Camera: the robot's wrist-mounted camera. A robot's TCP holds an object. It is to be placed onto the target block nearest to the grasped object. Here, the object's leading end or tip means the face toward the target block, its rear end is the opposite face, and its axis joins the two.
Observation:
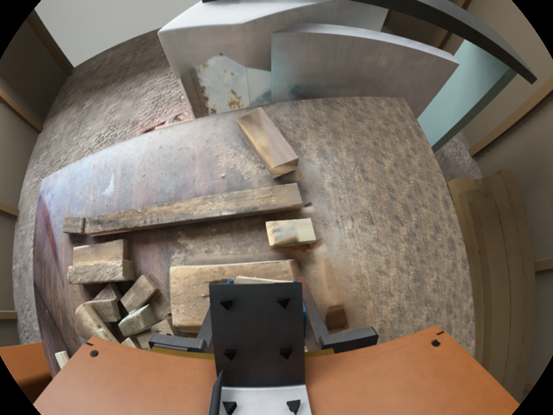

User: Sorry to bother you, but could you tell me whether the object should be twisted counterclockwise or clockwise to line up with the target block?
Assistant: Counterclockwise

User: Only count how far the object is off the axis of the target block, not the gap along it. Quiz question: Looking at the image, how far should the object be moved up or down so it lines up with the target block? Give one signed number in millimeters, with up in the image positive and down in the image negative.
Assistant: -5 mm

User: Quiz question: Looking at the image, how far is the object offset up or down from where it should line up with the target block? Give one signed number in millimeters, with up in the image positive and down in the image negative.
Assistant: +5 mm

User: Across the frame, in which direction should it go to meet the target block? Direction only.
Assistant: left

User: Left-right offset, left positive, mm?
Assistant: -28 mm

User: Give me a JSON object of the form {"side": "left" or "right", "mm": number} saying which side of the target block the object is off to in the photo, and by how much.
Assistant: {"side": "right", "mm": 28}
